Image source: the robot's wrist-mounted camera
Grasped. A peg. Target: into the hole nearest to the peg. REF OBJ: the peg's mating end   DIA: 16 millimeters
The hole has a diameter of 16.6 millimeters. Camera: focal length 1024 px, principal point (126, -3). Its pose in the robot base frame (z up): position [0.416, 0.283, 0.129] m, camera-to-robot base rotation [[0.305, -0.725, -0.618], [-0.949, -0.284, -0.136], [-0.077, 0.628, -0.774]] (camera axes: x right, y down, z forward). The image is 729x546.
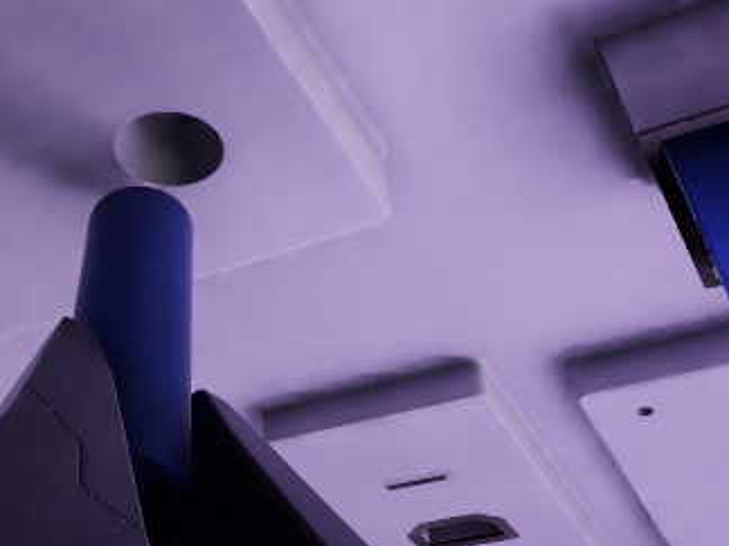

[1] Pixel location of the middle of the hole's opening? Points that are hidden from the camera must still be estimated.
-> (169, 150)
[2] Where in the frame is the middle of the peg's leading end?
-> (140, 228)
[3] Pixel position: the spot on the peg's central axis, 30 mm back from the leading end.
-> (127, 374)
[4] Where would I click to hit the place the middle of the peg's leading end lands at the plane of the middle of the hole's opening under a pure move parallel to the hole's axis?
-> (145, 176)
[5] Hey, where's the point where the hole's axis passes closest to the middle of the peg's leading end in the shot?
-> (166, 202)
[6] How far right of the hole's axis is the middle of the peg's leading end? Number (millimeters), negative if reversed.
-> -3.5
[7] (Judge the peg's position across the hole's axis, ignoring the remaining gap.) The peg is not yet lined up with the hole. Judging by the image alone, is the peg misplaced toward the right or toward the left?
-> Toward the left
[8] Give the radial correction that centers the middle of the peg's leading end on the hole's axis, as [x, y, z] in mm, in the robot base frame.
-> [7.2, -1.5, 0.0]
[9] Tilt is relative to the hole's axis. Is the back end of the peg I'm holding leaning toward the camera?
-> Yes.
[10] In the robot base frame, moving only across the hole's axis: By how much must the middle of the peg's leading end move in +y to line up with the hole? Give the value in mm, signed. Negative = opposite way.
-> -1.5
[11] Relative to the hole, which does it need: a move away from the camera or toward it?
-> toward
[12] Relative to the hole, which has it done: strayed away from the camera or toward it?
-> away
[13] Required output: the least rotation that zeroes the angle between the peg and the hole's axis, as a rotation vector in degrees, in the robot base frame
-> [4, -14, 0]
